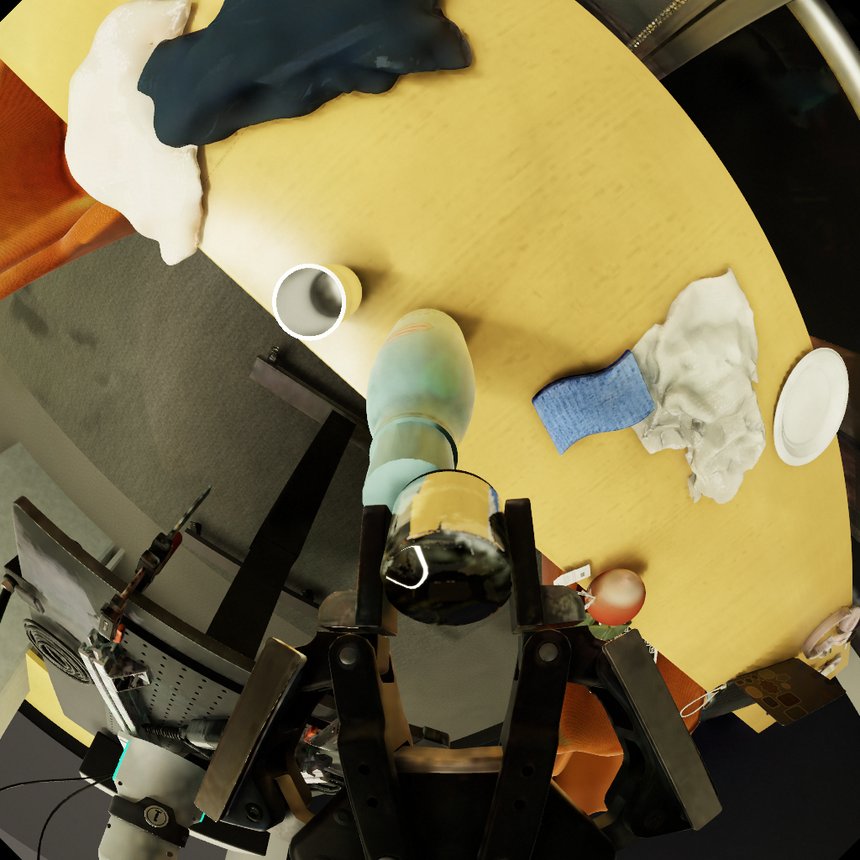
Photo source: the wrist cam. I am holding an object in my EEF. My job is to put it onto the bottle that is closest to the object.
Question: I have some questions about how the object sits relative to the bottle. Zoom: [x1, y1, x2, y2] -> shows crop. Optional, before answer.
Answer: [280, 390, 560, 670]
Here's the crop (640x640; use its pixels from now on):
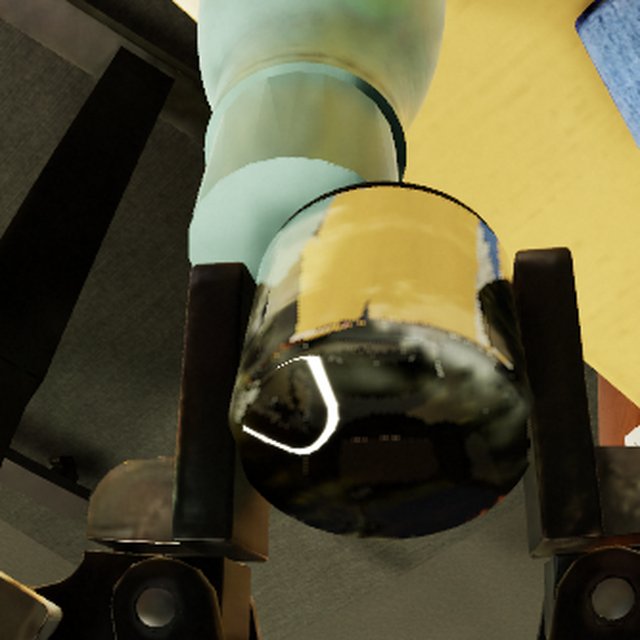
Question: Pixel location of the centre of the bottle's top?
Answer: (296, 253)
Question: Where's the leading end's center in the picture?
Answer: (385, 286)
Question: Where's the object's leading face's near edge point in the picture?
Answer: (392, 180)
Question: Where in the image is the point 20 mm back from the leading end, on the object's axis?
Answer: (386, 377)
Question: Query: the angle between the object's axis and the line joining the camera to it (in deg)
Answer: 37 degrees
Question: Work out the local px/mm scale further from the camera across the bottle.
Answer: 5.6
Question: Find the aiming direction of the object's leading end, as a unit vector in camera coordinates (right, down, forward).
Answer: [0.04, -0.42, 0.91]
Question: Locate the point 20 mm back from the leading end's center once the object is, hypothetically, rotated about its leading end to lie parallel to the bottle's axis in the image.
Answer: (389, 374)
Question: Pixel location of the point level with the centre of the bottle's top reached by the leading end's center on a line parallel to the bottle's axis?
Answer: (385, 276)
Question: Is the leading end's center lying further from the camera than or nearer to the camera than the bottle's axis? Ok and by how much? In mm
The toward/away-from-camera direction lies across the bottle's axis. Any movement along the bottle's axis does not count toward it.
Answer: further, 3.6 mm
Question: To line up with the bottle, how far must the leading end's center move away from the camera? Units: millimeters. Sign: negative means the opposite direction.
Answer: -3.6
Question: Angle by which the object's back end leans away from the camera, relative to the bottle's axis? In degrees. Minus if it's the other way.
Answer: 1
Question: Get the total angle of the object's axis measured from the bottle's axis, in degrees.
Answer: 2 degrees
